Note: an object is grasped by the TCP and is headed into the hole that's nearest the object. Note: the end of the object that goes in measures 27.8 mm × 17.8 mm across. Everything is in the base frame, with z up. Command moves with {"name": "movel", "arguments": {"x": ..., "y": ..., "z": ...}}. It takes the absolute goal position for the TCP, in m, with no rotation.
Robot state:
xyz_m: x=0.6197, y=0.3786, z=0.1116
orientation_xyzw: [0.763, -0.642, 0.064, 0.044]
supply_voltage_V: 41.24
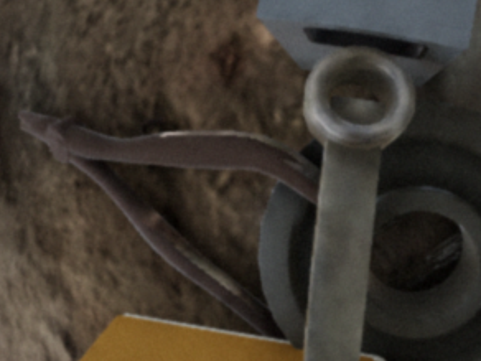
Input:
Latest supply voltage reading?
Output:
41.24 V
